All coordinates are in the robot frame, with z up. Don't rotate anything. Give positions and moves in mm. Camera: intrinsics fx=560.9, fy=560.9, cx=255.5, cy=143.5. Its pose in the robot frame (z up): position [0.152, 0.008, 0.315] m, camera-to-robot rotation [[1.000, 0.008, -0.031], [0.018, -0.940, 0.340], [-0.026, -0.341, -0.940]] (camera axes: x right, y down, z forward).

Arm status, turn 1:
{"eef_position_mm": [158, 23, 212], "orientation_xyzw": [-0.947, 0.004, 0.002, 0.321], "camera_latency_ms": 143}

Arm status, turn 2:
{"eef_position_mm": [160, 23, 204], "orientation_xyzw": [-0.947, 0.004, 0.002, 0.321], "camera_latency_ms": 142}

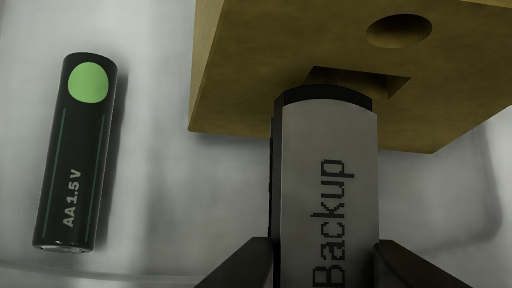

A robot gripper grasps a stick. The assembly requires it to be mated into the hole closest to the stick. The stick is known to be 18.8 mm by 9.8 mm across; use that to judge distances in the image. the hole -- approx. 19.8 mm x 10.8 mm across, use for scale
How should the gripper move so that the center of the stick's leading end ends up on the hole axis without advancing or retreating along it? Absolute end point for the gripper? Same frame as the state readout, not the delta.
[166, 23, 205]
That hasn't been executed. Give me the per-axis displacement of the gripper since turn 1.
[2, 0, -8]
